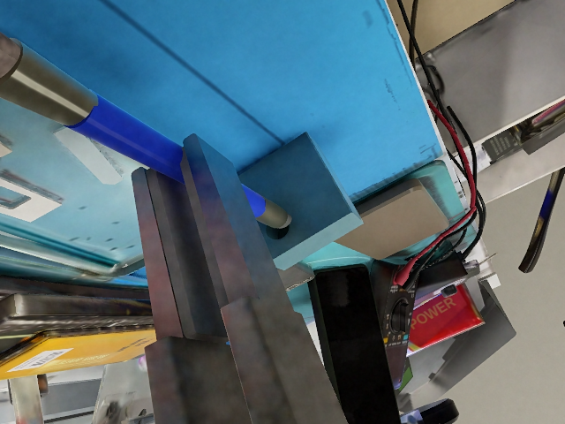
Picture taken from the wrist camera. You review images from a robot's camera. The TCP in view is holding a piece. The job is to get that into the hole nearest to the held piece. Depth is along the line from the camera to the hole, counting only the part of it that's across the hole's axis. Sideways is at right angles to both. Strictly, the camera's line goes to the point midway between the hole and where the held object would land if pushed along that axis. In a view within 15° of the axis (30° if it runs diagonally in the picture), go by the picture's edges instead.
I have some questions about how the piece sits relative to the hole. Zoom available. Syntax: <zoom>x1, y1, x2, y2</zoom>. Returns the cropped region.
<zoom>210, 170, 310, 270</zoom>
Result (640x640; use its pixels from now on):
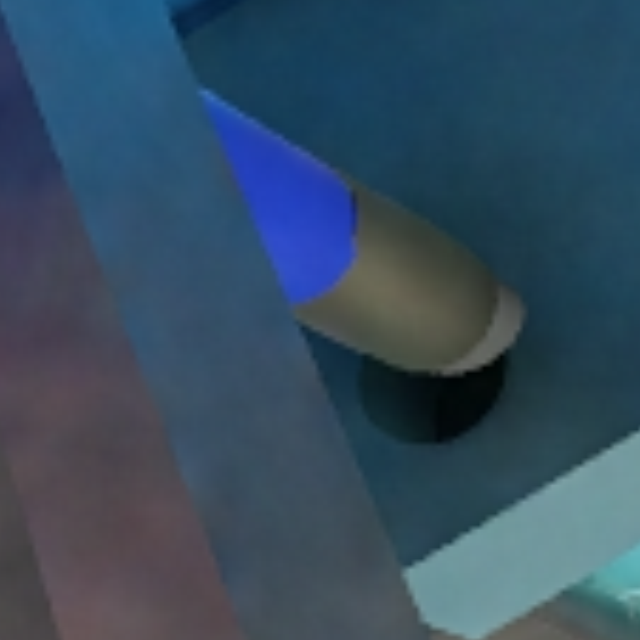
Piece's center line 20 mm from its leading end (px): [342, 259]
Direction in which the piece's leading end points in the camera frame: [0.37, 0.22, 0.90]
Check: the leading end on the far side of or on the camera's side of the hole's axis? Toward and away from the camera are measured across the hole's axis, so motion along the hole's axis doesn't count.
Camera's side
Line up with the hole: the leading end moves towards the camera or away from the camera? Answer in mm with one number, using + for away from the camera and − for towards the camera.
2.1
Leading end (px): [465, 326]
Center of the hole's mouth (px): [431, 372]
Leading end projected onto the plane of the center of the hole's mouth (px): [484, 337]
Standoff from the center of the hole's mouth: 3.2 mm
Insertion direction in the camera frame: [0.38, 0.24, 0.90]
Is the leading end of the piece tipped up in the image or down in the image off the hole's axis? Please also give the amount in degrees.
1° up
